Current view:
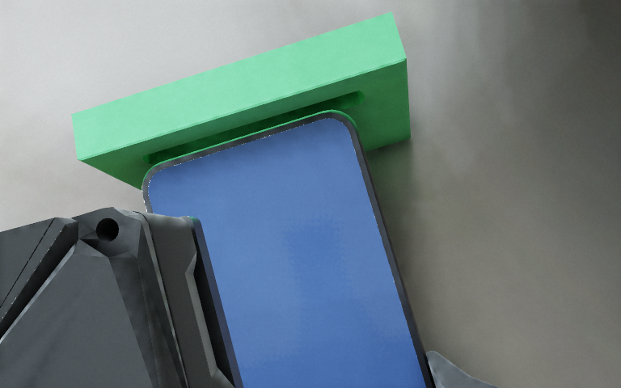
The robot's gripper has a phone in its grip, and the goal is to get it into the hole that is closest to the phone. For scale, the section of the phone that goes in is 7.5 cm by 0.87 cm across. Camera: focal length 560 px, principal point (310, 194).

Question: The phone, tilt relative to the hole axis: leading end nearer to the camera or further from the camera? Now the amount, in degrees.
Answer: 11 degrees nearer
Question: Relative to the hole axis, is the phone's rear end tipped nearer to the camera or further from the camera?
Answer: Further
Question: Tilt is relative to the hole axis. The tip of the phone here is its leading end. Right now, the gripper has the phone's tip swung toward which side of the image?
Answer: Left
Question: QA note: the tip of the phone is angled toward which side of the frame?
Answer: Left
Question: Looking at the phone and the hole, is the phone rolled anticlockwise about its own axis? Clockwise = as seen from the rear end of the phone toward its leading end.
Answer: No
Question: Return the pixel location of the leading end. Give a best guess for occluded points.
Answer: (242, 137)
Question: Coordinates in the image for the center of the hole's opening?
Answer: (252, 129)
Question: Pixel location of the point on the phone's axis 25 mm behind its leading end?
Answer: (262, 209)
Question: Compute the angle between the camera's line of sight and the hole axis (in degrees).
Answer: 67
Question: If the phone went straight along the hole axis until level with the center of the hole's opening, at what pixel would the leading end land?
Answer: (241, 132)
